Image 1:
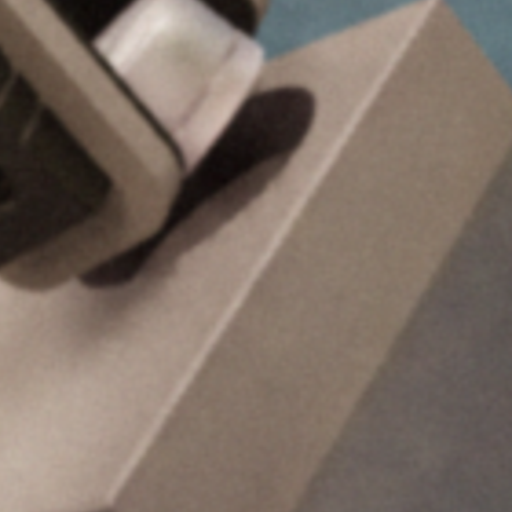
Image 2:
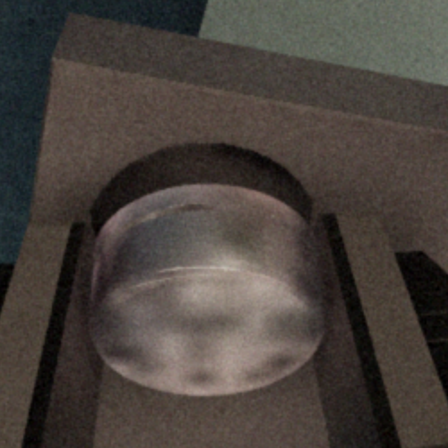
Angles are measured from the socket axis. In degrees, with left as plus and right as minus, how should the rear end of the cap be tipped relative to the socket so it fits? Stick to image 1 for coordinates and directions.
-11°
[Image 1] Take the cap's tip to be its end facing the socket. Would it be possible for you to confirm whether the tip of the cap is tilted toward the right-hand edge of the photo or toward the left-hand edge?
It is tilted toward the right-hand edge.
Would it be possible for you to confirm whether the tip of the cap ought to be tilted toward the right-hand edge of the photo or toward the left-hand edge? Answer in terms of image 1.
It ought to be tilted toward the left-hand edge.
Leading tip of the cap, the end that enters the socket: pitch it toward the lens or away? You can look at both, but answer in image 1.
Away
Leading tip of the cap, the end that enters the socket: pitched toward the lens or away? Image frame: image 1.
Toward the lens
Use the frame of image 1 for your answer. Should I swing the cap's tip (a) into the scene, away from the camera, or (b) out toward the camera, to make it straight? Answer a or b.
a
